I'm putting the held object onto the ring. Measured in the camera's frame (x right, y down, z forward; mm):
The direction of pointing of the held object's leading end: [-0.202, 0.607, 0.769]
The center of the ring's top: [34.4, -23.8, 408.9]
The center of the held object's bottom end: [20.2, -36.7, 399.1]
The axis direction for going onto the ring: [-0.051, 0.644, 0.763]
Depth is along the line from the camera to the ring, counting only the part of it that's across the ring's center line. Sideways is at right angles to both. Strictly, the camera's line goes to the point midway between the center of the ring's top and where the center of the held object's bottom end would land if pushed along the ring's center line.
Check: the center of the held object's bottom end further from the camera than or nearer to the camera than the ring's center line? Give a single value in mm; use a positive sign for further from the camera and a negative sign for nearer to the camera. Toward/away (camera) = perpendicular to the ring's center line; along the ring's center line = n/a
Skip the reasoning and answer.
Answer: 1.3
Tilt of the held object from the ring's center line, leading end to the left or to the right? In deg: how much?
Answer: 9° left
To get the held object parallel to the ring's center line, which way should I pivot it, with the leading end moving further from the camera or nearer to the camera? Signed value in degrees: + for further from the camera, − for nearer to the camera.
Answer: -1
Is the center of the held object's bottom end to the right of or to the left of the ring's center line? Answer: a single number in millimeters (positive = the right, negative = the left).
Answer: -15.4
